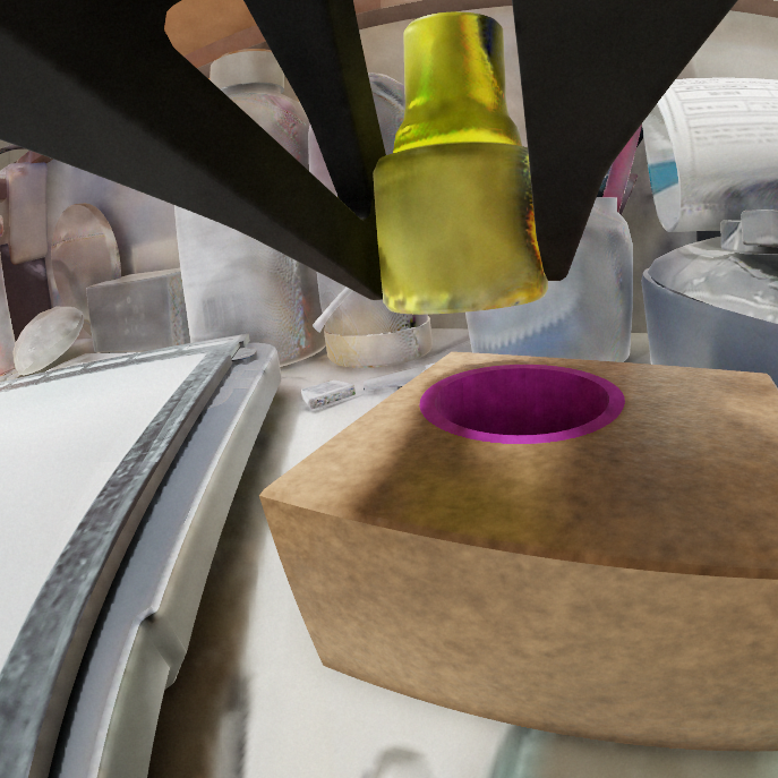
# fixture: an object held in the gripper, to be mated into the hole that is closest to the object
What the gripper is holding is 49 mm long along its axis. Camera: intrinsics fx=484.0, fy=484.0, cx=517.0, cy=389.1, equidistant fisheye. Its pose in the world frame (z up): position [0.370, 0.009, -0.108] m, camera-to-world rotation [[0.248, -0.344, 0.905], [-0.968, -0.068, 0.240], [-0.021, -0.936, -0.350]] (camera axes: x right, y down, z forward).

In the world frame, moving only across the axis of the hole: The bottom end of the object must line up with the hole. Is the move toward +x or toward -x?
-x

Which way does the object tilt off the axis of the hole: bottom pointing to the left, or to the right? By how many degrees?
Right, 1 deg

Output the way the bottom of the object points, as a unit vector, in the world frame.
[-0.01, -0.03, -1.00]

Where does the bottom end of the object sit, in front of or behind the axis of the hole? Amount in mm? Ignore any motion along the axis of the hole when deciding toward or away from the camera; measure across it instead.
Behind, 7.2 mm

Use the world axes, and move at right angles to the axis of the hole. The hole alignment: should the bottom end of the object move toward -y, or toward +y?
-y

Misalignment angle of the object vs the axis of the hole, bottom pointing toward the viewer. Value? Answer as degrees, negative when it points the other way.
1

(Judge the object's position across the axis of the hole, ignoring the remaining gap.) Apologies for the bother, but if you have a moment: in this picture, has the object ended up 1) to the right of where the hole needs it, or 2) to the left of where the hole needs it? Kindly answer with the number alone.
2

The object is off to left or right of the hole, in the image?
Left

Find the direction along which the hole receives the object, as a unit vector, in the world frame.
[0.00, 0.00, -1.00]

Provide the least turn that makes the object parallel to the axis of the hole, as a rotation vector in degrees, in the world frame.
[2, 0, 0]

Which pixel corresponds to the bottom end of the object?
(465, 299)

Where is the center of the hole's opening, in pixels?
(520, 396)

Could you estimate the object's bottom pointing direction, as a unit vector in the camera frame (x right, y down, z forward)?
[0.04, 0.94, 0.34]

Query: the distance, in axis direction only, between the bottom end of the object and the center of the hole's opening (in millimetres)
15.3 mm

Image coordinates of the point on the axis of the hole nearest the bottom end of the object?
(519, 305)
